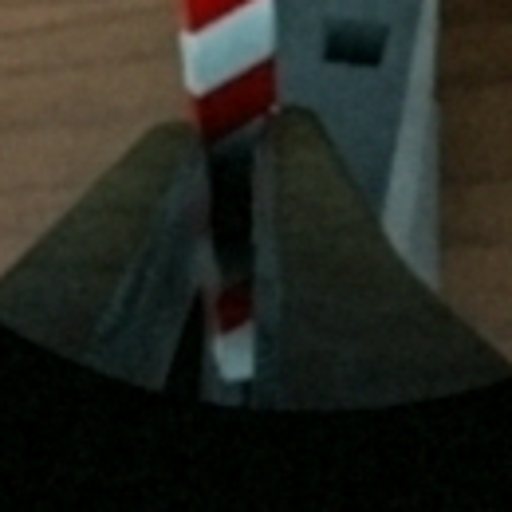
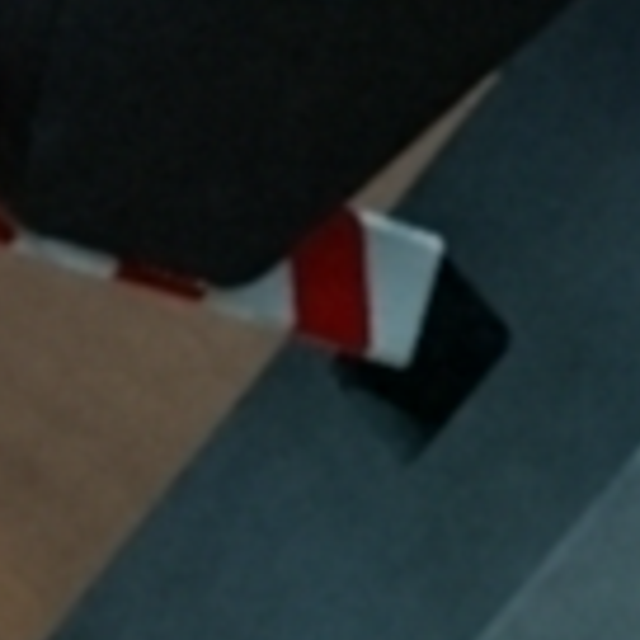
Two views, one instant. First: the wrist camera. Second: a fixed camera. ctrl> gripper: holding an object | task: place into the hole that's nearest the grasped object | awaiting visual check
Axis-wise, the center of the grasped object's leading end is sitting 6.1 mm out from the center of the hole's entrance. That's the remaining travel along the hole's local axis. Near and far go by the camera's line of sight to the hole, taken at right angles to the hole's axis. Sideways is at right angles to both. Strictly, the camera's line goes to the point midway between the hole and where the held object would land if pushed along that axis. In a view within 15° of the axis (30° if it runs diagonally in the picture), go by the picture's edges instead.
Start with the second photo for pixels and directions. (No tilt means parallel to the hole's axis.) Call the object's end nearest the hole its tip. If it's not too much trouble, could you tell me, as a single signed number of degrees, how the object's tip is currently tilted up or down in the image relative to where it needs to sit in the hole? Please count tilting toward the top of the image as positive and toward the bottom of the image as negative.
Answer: +7°
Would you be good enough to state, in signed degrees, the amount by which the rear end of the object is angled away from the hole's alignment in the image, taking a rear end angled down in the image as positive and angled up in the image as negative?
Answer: +7°
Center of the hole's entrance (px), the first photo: [271, 368]
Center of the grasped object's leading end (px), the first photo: [250, 351]
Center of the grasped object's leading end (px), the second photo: [386, 293]
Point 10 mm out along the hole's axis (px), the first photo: [268, 306]
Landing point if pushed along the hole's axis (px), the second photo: [461, 331]
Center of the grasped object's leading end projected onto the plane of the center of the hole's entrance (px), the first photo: [253, 388]
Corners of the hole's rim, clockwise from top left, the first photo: [237, 324], [325, 337], [309, 415], [216, 401]
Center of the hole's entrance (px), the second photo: [418, 353]
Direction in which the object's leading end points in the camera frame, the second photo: [0.61, 0.13, 0.78]
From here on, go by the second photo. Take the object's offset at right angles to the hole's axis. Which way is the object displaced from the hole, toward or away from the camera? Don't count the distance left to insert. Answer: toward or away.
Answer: toward
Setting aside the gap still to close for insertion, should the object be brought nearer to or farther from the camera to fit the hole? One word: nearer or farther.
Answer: farther
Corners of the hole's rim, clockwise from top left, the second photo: [429, 236], [518, 338], [406, 473], [323, 368]
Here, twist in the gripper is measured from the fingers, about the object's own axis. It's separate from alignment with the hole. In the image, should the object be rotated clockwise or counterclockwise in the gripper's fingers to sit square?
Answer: clockwise
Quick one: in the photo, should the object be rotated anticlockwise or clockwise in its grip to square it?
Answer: It should be rotated clockwise in its grip.
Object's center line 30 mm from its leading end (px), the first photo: [232, 101]
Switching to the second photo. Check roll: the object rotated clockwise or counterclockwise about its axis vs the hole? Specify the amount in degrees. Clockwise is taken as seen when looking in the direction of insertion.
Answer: Counterclockwise, 25 degrees
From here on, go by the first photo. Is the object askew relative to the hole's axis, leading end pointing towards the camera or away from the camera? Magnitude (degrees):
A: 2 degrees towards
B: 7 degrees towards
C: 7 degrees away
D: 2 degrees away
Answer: B
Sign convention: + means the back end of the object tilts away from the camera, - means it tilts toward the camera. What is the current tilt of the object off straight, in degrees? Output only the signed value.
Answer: +7
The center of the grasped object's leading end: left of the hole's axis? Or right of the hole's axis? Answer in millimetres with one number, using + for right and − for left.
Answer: -2.0
